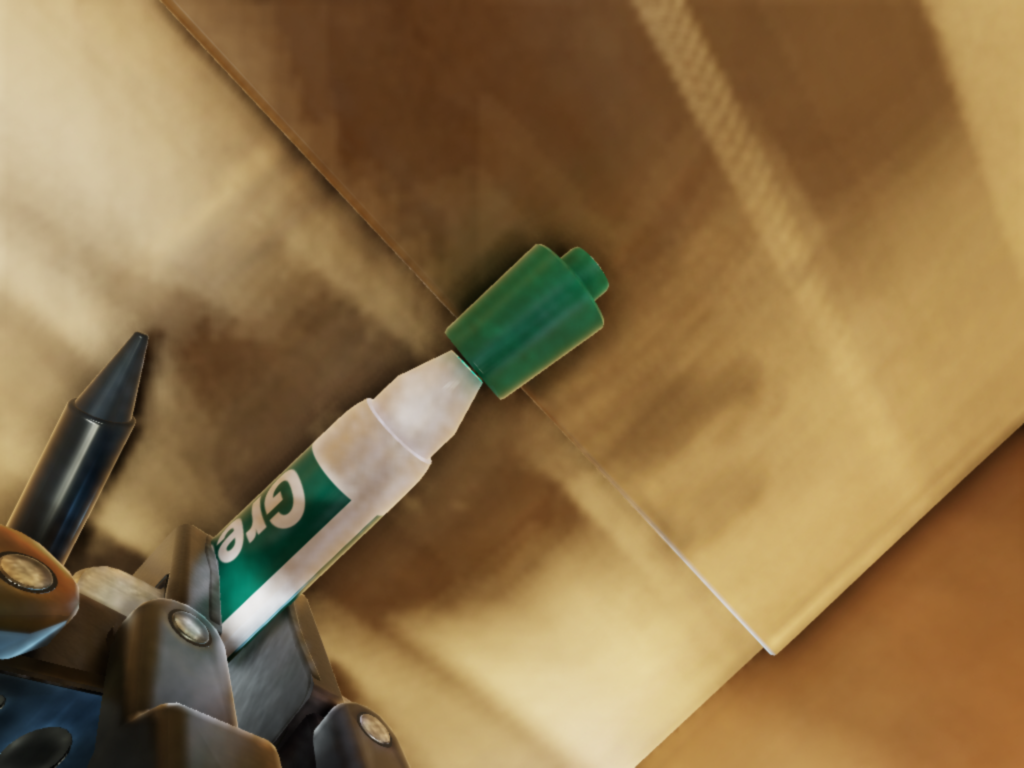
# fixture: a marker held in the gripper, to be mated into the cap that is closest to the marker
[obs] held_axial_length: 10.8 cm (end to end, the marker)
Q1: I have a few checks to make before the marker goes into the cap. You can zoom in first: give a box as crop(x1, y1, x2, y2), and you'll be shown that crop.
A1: crop(250, 270, 540, 560)
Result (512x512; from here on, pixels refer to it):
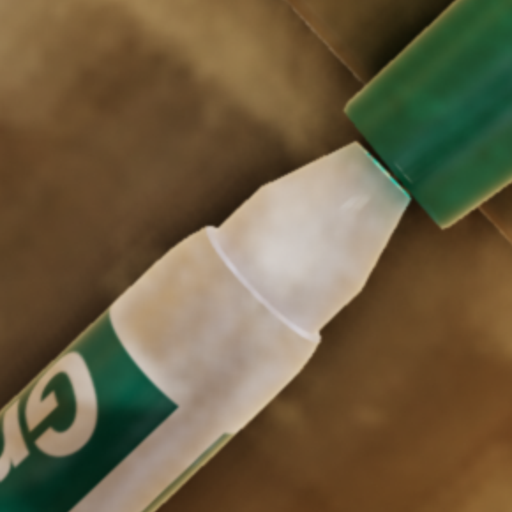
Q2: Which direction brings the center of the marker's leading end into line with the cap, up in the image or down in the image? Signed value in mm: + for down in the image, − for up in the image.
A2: 0.6
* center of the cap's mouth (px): [393, 169]
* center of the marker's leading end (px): [383, 170]
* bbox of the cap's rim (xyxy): [346, 114, 438, 224]
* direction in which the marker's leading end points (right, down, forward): [0.72, -0.69, 0.00]
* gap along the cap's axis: 0.7 mm
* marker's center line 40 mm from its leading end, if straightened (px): [75, 424]
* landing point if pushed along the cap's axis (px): [389, 165]
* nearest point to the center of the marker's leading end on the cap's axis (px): [387, 174]
